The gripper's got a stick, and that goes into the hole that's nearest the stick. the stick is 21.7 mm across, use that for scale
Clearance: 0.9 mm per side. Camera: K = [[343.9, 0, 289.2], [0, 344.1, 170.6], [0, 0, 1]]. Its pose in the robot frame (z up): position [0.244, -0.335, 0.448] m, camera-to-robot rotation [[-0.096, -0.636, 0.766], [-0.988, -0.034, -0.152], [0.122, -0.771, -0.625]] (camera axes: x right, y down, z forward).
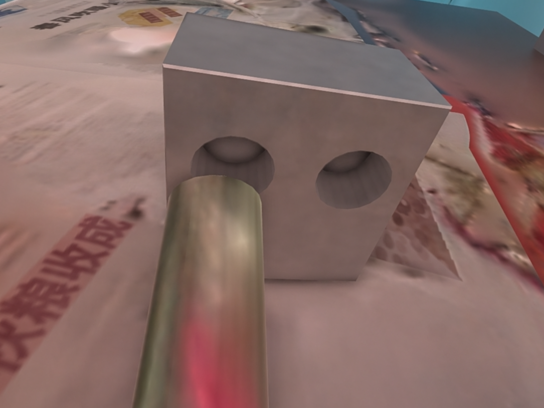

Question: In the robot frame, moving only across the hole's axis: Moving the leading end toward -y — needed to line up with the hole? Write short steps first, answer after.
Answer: Move to the right ≈ 3.8 mm, along [0.00, -1.00, -0.05]
Move further from the camera ≈ 2.5 mm, along [0.00, 0.05, -1.00]
y: 3.8 × -1.0 + 2.5 × 0.05 = -3.7 mm
Answer: yes
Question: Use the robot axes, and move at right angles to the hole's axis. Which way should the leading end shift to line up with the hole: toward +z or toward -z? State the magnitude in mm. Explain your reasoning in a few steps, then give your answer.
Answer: Move to the right ≈ 3.8 mm, along [0.00, -1.00, -0.05]
Move further from the camera ≈ 2.5 mm, along [0.00, 0.05, -1.00]
z: 3.8 × -0.05 + 2.5 × -1.0 = -2.7 mm
Answer: -z, 2.7 mm
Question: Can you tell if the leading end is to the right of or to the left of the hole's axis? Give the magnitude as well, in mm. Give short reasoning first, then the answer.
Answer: Leading end at [216, 202], hole at [233, 170]
Gap along the axis ≈ 15.7 mm
Pushed straight in, it lands at [219, 162]
Its miss has a component of 13.8 px to the left
Scale that way ≈ 3.61 px/mm
Offset = 13.8 / 3.61 = 3.8 mm
Answer: left, 3.8 mm
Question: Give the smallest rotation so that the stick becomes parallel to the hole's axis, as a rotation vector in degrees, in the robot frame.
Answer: [0, 9, -1]
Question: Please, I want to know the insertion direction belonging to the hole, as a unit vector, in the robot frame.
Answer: [1.00, 0.00, 0.00]
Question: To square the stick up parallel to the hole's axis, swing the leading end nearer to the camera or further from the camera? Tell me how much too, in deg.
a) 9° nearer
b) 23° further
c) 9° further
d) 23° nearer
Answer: c
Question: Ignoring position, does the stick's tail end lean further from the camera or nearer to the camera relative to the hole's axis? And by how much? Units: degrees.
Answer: further, 9°
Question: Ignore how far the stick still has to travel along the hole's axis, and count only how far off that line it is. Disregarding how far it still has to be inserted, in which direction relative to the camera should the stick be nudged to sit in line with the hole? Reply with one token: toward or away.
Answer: away
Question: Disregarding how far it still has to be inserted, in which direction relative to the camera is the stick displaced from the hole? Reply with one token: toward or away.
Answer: toward
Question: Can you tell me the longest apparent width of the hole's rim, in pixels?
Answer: 85 px
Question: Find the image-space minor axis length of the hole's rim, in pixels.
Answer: 64 px
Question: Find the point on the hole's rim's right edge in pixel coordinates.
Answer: [274, 173]
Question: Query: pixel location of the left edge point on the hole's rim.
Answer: [189, 167]
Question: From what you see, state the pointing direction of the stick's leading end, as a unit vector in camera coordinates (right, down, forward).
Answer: [-0.09, -0.75, 0.66]
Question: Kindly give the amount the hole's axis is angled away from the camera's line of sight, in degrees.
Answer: 39°
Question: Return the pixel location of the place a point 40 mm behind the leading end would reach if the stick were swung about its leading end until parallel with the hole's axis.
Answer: [198, 385]
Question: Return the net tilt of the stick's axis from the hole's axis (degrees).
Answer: 9°
